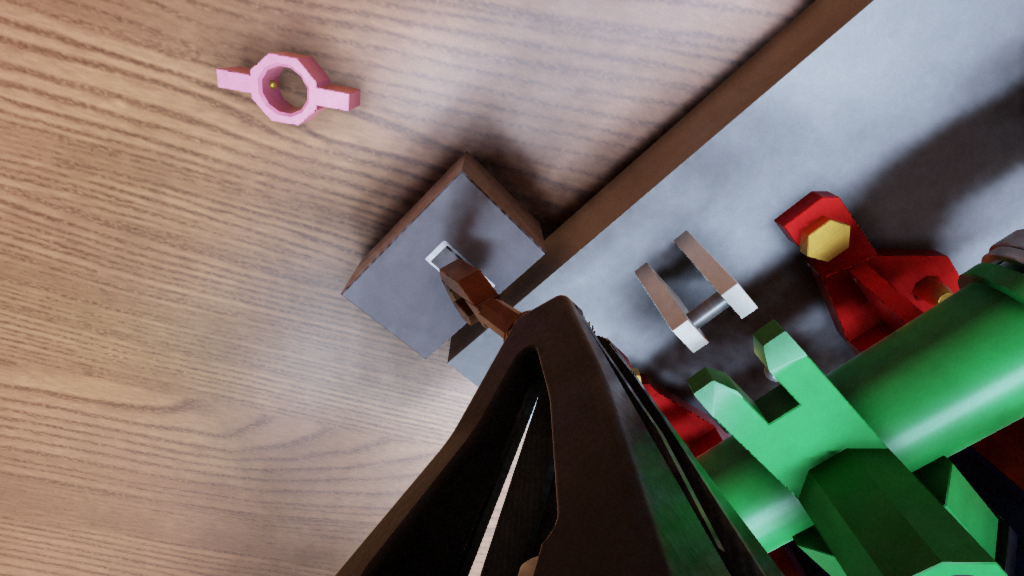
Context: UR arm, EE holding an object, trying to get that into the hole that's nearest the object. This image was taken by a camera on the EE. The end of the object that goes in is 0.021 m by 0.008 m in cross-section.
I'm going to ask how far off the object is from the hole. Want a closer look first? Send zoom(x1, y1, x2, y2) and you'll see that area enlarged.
zoom(350, 180, 600, 430)
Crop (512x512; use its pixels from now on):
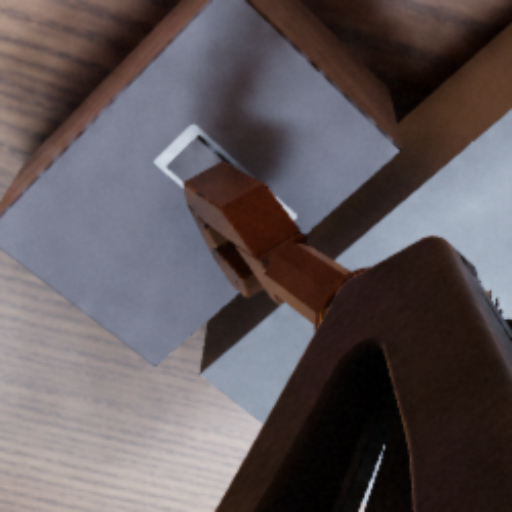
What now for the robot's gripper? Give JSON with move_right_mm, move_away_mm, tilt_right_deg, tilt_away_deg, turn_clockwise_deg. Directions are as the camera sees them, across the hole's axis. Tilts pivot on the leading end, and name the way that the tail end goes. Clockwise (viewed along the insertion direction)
{"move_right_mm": 0.6, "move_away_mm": -0.7, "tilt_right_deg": -21, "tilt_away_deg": 17, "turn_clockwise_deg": -24}
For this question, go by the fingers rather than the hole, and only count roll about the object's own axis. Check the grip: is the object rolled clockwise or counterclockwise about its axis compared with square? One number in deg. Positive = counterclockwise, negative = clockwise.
-24
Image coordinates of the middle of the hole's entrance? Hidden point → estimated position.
(226, 189)
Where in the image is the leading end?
(218, 218)
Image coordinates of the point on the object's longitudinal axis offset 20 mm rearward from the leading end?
(260, 247)
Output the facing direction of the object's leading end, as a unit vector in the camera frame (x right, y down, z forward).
[-0.42, -0.23, 0.88]
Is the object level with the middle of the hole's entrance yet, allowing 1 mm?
No
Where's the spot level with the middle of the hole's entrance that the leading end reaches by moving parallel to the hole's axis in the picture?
(223, 192)
